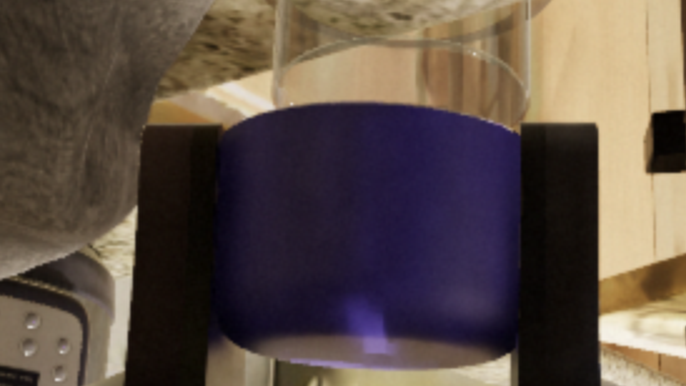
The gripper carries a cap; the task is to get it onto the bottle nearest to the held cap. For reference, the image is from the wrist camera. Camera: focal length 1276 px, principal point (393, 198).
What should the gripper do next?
Swing the cap's back end 4 degrees nearer to the camera, pivoting on its leading end. Shift the cap 1.9 mm to the right and 2.5 mm nearer to the camera. Then push it straight on.
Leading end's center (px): (378, 151)
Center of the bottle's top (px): (399, 103)
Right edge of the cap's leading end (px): (536, 158)
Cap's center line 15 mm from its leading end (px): (372, 301)
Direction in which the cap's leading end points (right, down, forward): [0.04, -0.97, 0.26]
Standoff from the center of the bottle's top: 4.2 mm
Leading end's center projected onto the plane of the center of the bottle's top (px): (380, 112)
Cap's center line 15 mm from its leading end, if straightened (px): (373, 299)
